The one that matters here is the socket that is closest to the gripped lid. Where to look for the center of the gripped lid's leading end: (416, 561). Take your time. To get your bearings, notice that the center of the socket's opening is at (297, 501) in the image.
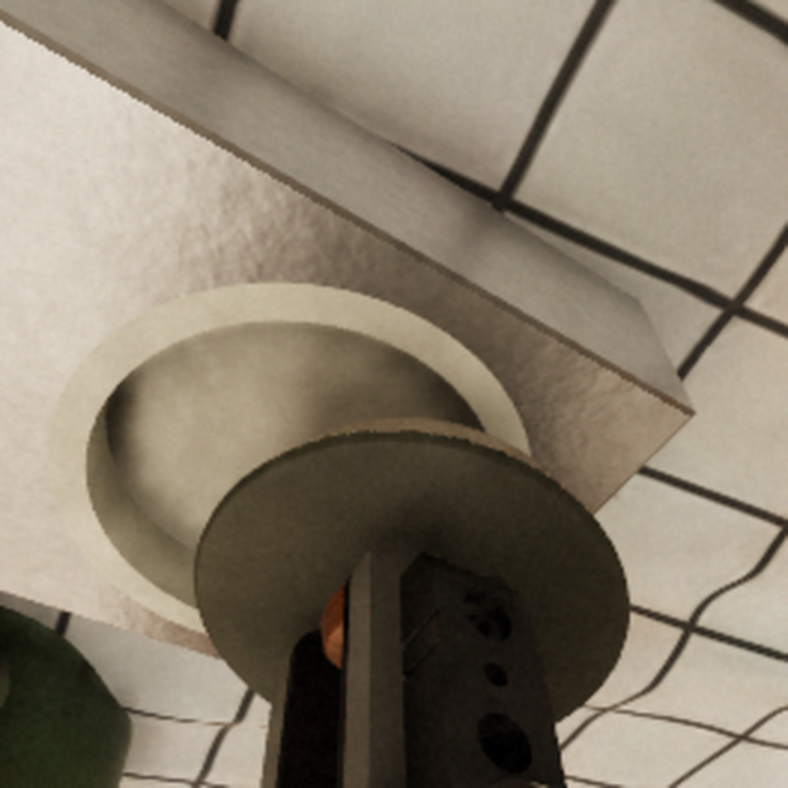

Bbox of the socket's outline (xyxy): [85, 320, 496, 631]
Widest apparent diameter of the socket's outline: 414 px
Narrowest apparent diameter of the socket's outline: 308 px
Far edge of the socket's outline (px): (304, 631)
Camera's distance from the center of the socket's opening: 12.8 cm
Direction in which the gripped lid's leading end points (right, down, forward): [0.10, -0.61, 0.79]
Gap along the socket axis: 8.5 mm
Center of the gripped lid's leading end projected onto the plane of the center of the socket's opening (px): (414, 523)

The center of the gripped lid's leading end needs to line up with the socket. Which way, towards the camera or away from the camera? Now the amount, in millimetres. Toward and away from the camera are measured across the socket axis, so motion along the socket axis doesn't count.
4.4 mm towards

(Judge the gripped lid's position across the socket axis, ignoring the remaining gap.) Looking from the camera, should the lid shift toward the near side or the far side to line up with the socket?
Near side

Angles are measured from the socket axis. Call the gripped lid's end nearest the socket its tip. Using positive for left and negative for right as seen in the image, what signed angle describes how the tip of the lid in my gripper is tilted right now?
-9°

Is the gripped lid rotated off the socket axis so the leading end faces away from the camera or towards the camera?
Away

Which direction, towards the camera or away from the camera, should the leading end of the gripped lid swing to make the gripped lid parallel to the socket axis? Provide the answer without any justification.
Towards
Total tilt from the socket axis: 10 deg
